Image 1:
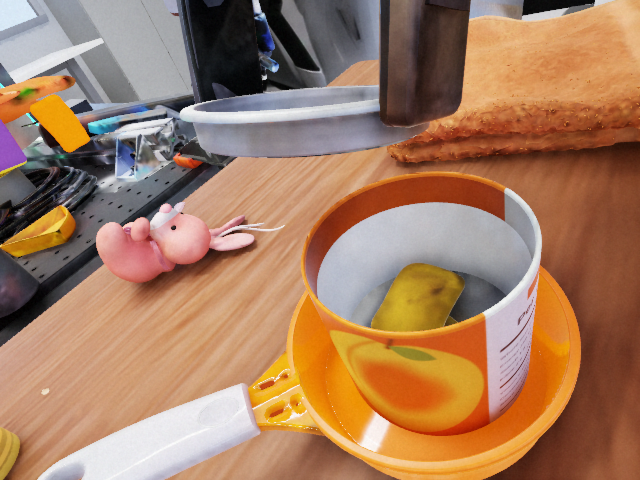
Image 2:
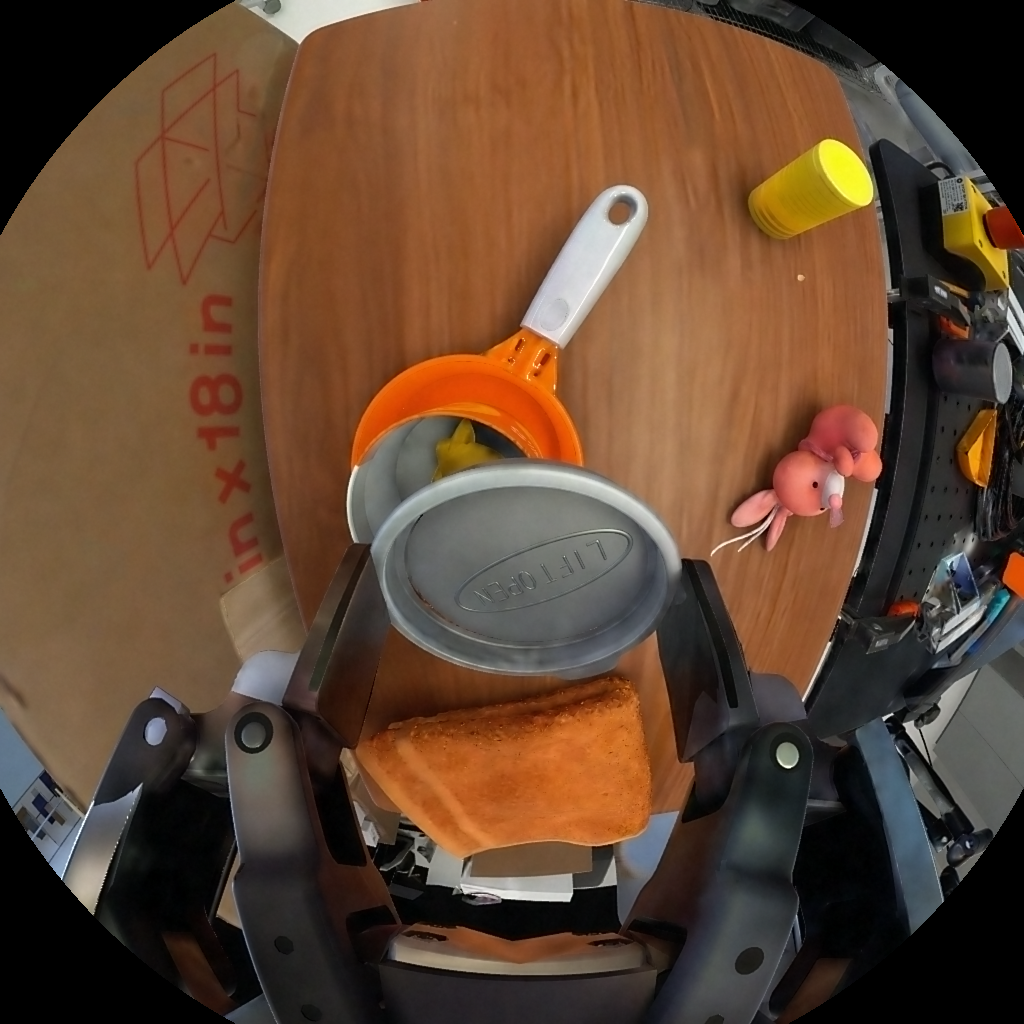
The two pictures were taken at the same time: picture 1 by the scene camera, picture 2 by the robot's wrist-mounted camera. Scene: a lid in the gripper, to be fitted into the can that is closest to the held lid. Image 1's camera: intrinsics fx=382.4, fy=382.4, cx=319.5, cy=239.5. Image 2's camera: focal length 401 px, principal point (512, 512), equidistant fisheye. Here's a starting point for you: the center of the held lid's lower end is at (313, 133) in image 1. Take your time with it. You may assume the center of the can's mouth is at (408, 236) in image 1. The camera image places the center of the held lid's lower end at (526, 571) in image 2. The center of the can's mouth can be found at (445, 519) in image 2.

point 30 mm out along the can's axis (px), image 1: (388, 141)
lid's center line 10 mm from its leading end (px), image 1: (310, 93)
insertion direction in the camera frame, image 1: [0.30, 0.73, 0.62]
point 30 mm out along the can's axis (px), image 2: (420, 563)
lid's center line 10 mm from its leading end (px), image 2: (525, 606)
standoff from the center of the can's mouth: 30.1 mm
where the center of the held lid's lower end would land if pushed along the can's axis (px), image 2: (526, 524)
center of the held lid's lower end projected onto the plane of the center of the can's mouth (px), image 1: (342, 217)
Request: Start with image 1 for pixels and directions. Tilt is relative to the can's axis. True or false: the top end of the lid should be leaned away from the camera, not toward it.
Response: False
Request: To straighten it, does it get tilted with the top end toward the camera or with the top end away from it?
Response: Top toward
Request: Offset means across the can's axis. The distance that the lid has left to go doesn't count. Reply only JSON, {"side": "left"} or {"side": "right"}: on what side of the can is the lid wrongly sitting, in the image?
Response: {"side": "left"}
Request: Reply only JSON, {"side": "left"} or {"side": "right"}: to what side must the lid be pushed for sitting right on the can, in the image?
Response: {"side": "right"}
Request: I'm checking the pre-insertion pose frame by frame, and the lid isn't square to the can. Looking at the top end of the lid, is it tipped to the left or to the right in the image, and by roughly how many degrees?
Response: To the right, about 14°
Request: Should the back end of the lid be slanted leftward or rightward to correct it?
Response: It should be slanted leftward.
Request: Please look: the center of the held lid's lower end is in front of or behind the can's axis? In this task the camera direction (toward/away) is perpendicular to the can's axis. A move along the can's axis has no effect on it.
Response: behind
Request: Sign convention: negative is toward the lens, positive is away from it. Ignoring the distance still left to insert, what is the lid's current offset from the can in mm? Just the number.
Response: 17.0
